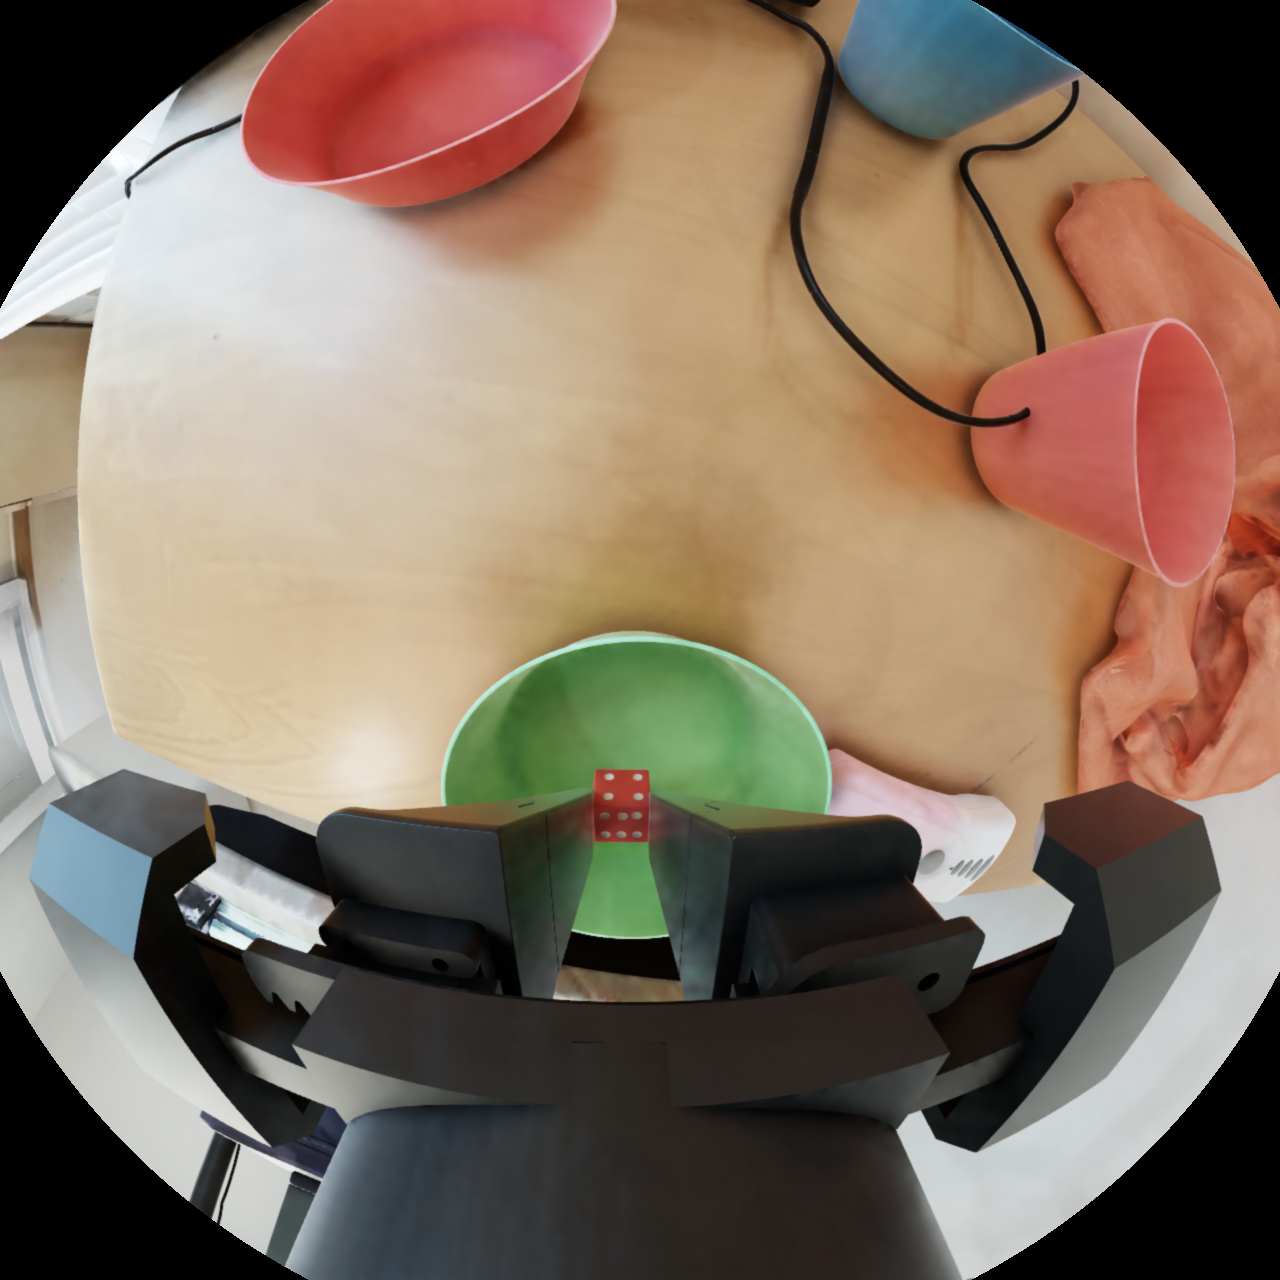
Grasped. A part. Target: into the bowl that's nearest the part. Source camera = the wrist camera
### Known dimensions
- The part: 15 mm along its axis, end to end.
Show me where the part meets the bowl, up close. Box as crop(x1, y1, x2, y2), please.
crop(210, 330, 900, 1020)
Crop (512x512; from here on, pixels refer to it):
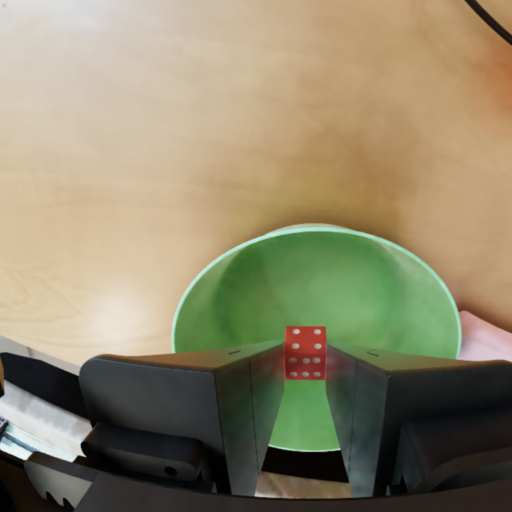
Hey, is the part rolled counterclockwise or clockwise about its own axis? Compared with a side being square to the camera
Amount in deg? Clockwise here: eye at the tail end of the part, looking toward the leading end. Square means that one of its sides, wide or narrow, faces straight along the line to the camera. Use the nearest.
1 degree counterclockwise
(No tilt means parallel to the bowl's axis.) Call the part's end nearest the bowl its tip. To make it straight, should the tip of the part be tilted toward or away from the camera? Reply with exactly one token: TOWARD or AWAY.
AWAY
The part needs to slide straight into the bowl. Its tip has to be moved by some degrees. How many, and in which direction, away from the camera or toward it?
6 degrees, away from the camera.
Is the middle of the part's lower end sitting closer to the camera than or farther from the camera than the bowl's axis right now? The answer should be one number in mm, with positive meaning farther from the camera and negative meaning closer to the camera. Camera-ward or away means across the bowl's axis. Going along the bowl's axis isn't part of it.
-15.7
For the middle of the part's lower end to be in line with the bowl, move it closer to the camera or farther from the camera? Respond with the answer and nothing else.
farther
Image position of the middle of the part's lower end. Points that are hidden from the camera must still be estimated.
(305, 339)
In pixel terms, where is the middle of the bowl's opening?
(317, 366)
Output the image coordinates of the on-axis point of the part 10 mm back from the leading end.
(305, 358)
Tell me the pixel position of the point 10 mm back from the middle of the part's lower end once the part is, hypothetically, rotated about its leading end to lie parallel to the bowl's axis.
(305, 356)
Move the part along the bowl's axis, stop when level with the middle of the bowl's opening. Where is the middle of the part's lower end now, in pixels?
(305, 336)
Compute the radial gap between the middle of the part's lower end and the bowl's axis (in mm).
16.3
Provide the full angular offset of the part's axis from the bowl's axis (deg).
6
